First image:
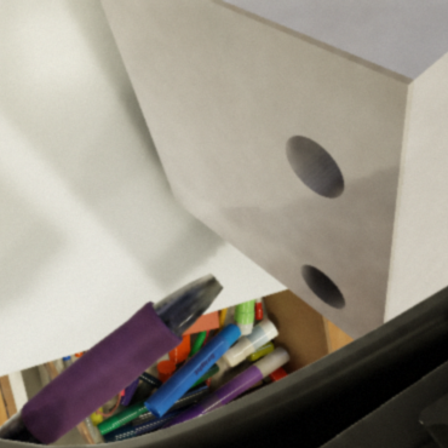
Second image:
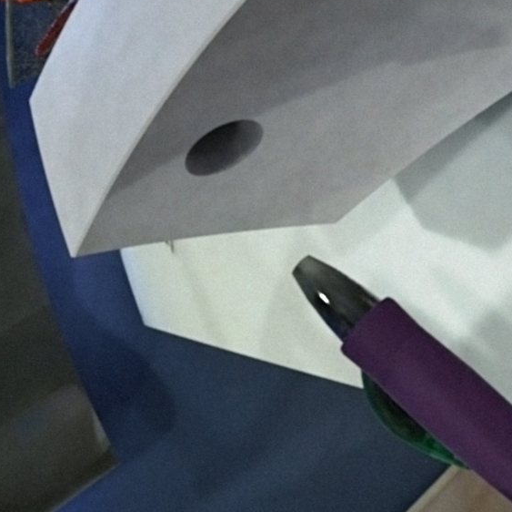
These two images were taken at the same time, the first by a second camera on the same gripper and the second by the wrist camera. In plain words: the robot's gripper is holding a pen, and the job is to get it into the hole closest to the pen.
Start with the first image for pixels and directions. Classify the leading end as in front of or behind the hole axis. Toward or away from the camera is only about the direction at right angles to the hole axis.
behind
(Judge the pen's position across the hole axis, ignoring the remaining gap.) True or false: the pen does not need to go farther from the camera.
True
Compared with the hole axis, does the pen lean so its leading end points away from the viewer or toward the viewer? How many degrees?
17° toward
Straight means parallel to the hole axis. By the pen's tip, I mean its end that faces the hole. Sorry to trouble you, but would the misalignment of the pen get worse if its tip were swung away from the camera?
No
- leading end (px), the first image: (217, 279)
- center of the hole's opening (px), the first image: (313, 167)
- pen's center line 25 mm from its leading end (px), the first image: (128, 352)
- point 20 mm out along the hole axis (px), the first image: (238, 231)
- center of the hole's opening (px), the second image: (224, 148)
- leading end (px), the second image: (301, 264)
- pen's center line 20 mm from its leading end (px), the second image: (392, 349)
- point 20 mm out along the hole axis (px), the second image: (267, 236)
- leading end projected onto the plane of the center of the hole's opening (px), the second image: (231, 128)
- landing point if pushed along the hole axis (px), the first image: (324, 190)
